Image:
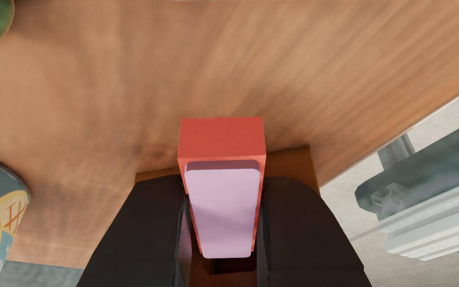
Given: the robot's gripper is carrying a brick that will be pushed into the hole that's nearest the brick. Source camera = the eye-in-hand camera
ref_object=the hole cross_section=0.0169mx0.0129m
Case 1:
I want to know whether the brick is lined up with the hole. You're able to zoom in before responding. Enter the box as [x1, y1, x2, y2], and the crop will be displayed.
[50, 37, 300, 287]
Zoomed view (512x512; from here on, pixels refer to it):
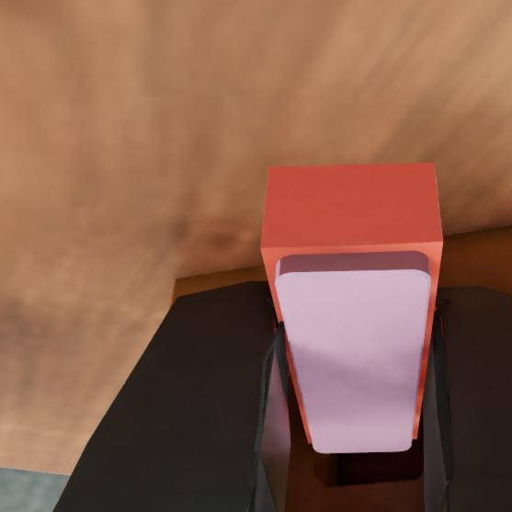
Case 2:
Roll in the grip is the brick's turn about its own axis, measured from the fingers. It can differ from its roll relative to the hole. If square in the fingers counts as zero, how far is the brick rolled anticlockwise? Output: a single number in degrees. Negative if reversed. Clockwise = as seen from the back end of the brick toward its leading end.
1
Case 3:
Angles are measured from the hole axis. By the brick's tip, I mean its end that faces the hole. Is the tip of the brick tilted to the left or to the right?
The tip is tilted to the left.
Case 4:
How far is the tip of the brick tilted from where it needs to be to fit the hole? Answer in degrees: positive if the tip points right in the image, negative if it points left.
-13°
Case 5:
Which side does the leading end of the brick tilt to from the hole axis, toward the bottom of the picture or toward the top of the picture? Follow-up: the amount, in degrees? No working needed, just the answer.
Down, 1°
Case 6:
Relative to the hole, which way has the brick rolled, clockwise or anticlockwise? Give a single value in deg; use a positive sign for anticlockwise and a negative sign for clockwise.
0
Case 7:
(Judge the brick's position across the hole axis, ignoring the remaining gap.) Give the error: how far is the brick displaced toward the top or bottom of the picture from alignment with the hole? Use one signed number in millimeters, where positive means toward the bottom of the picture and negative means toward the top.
-2 mm
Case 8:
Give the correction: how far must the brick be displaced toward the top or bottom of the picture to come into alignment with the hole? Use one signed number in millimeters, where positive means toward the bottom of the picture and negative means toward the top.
+2 mm
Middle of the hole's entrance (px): (368, 437)
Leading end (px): (362, 415)
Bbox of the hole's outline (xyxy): [312, 389, 428, 488]
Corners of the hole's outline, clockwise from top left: (315, 401), (421, 389), (428, 478), (312, 488)
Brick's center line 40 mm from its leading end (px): (354, 261)
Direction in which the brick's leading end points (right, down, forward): [0.01, 0.62, 0.79]
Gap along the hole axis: 3 mm
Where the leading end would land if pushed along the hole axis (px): (367, 423)
